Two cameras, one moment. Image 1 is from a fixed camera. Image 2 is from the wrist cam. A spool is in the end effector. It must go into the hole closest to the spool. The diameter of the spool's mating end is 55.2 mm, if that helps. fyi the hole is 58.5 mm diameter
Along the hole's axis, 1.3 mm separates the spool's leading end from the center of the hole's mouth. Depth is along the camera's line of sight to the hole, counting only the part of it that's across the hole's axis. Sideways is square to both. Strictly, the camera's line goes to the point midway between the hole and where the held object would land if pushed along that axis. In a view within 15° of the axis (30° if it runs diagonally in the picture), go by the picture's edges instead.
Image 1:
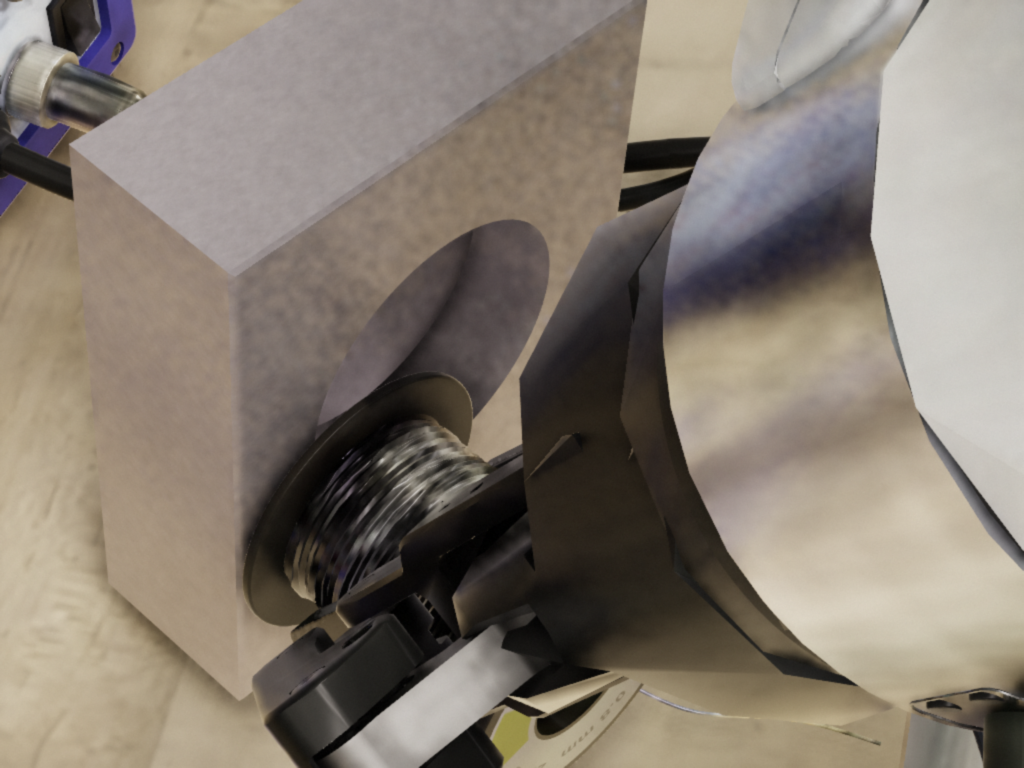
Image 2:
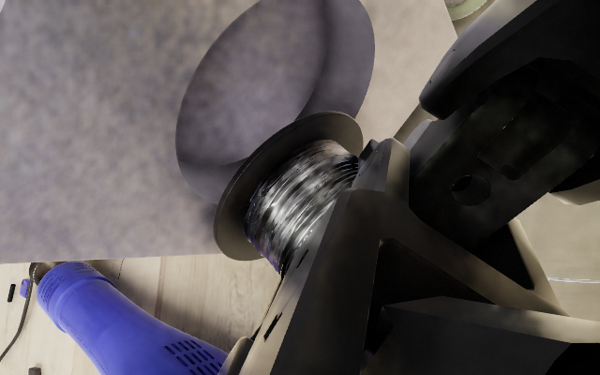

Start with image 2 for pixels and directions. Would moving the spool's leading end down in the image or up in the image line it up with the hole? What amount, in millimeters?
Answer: up, 14.5 mm

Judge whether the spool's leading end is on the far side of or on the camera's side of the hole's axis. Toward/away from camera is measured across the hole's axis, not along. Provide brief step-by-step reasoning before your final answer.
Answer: Image 2: leading end at (293, 190), hole at (288, 113)
Image 1: leading end at (356, 497), hole at (435, 359)
Let g be the gap along the axis, d the offset away from image 2's camera, and s the offset downward in image 2
s ≈ 14.5 mm
In image 2 it looks 15.5 mm out along the axis: 0.79 g + 0.61 d - 0.06 s = 15.5
In image 1 it looks 28.1 mm across the axis (down is positive): 0.72 d + 0.7 s = 28.1
Solving: g = 1.5 mm, d = 24.9 mm
Answer: far side
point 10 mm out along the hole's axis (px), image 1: (475, 390)
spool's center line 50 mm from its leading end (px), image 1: (558, 667)
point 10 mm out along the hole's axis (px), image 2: (315, 135)
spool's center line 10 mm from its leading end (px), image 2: (314, 212)
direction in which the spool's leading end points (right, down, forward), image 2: [-0.62, -0.61, 0.48]
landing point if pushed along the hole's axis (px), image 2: (290, 188)
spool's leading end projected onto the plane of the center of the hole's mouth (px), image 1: (351, 493)
